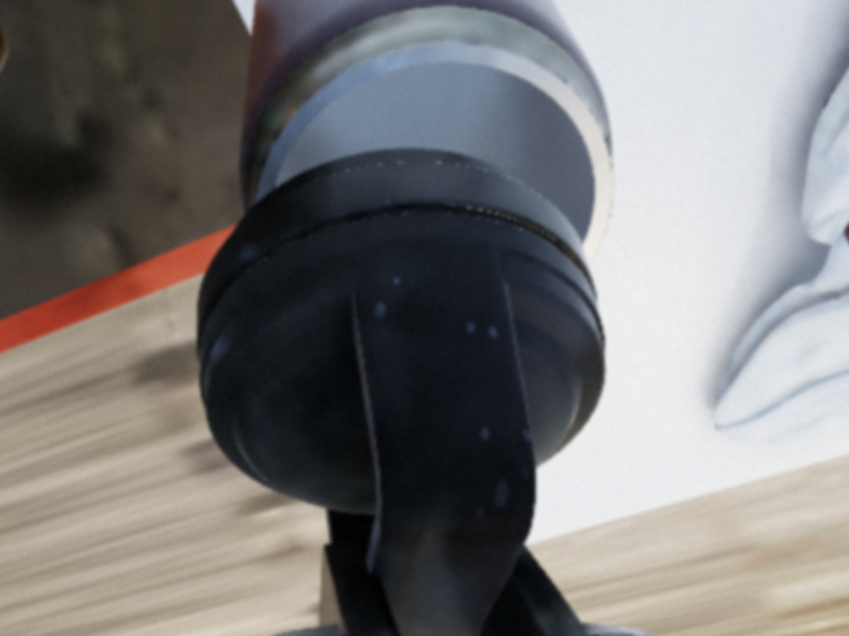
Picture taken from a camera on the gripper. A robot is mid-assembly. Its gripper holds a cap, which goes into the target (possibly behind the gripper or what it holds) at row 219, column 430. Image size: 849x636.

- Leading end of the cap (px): [384, 282]
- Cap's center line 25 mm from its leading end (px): [397, 378]
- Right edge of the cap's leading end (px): [557, 251]
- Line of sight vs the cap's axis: 47.3°
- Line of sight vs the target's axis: 30.4°
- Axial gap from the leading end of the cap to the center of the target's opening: 21 mm
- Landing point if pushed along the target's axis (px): [378, 231]
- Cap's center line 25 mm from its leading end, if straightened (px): [393, 356]
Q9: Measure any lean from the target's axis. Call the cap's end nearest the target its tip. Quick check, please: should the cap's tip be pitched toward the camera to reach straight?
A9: No
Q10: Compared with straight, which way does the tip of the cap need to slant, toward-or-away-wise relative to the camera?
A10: Away from the camera
